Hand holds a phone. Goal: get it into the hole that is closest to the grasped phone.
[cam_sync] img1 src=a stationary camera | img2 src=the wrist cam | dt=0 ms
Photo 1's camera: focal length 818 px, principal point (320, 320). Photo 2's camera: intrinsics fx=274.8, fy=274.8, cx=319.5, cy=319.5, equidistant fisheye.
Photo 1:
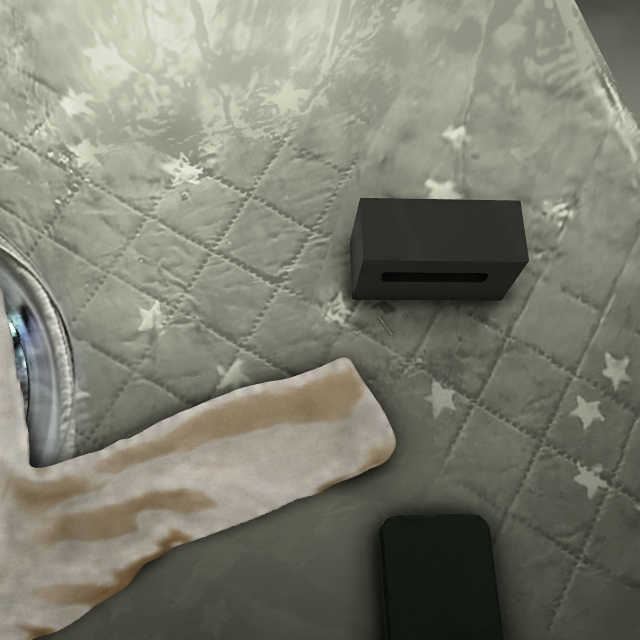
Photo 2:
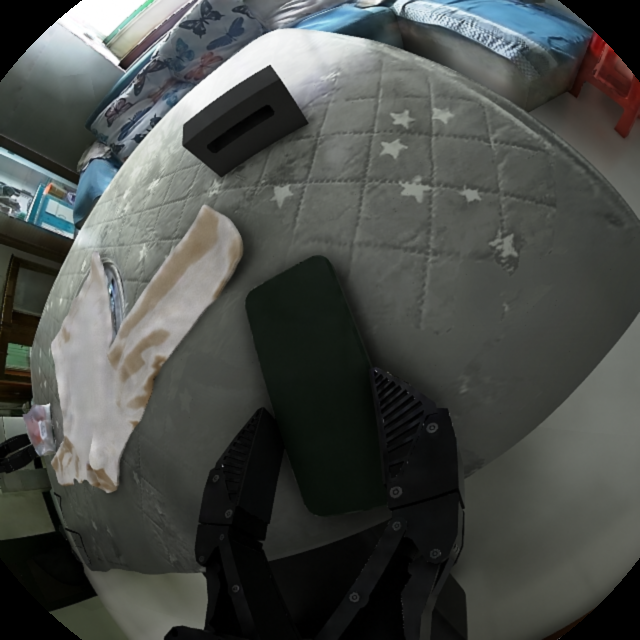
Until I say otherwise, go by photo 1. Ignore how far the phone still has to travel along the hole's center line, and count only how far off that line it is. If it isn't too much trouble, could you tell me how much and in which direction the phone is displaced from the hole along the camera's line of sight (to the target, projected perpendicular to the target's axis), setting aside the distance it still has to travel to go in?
22.3 mm away from the camera

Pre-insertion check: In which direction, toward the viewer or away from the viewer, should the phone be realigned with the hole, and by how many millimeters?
Toward the viewer, 22.3 mm

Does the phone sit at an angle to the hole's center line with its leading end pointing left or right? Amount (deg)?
1° left

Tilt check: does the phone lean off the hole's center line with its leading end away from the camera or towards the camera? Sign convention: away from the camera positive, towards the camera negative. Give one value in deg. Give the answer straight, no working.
1

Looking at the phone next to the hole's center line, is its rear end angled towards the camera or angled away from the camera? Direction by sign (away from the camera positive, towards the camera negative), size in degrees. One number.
-1
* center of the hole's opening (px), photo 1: (434, 277)
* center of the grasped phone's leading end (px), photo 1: (432, 515)
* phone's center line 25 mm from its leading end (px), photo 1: (436, 558)
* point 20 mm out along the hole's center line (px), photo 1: (436, 305)
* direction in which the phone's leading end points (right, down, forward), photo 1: [-0.04, -0.91, 0.41]
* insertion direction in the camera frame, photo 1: [-0.03, -0.92, 0.39]
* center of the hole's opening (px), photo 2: (239, 129)
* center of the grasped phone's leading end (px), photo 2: (283, 274)
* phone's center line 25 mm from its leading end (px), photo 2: (293, 306)
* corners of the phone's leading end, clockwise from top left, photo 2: (246, 290), (316, 252), (322, 257), (254, 294)
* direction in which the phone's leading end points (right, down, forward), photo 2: [-0.31, -0.90, 0.31]
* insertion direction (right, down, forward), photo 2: [-0.31, -0.91, 0.28]
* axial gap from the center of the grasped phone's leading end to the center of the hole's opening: 148.1 mm
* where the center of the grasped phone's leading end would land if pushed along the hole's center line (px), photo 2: (247, 149)
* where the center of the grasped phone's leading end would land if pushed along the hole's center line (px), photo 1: (414, 293)
